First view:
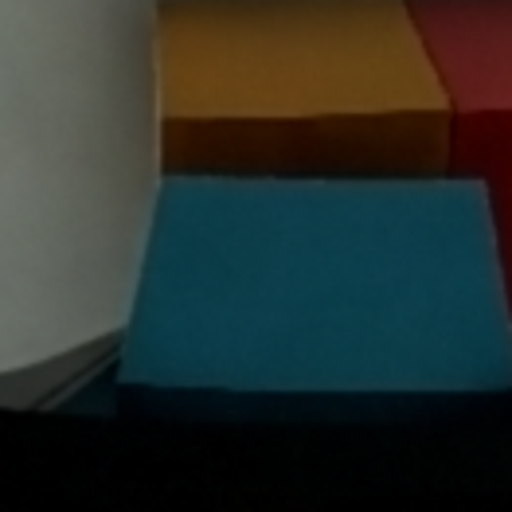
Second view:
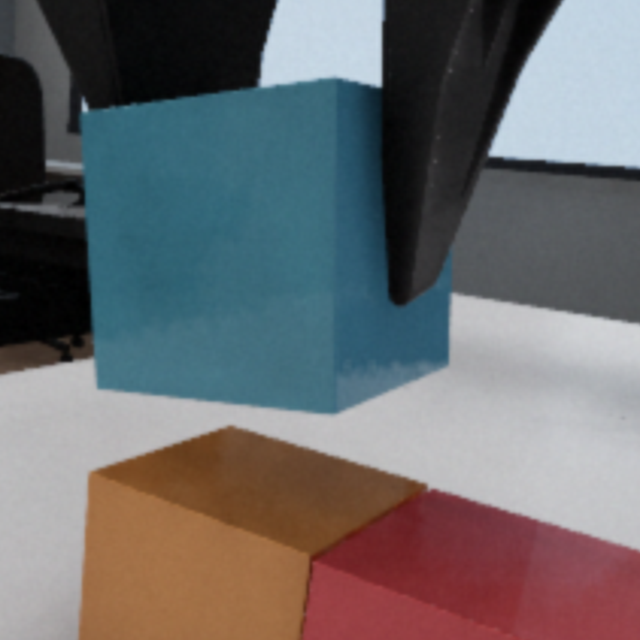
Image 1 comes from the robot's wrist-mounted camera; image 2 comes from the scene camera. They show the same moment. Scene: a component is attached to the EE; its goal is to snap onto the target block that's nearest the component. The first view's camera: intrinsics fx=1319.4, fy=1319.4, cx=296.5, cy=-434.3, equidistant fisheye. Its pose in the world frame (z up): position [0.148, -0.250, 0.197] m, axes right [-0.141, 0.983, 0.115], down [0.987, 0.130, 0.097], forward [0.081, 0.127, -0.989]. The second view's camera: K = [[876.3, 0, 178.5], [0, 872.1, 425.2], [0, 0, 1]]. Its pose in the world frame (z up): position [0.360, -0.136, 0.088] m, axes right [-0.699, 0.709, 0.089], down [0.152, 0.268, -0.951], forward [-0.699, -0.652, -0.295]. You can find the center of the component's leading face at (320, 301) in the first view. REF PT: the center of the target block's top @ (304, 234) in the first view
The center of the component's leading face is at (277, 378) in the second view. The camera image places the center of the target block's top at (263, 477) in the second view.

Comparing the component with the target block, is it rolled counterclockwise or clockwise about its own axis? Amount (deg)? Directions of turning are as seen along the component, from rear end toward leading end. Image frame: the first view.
1° counterclockwise
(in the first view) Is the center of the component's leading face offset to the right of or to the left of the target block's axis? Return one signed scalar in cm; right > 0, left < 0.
0.01
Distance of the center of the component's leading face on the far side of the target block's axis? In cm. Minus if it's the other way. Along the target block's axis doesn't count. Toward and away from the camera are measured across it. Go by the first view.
-0.02
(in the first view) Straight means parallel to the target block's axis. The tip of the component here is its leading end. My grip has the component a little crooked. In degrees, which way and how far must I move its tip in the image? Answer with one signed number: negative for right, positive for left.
8°
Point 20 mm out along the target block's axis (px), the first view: (323, 318)
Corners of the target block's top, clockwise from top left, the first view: (157, 117), (454, 105), (436, 331), (163, 346)
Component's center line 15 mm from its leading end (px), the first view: (319, 375)
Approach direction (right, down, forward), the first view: [-0.11, -0.10, 0.99]
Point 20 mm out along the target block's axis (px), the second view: (278, 356)
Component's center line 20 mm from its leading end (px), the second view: (275, 247)
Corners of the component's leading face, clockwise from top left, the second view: (95, 389), (238, 352), (449, 367), (334, 416)
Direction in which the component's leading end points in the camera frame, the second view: [0.04, 0.97, 0.23]
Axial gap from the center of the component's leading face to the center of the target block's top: 1.66 cm
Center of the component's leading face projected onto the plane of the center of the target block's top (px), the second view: (264, 477)
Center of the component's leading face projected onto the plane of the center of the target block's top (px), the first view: (305, 233)
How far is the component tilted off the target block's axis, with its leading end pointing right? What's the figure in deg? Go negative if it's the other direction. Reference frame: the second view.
8
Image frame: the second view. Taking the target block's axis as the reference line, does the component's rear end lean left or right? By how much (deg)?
8° left
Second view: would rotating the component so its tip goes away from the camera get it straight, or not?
yes
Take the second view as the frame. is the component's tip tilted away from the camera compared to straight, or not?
no
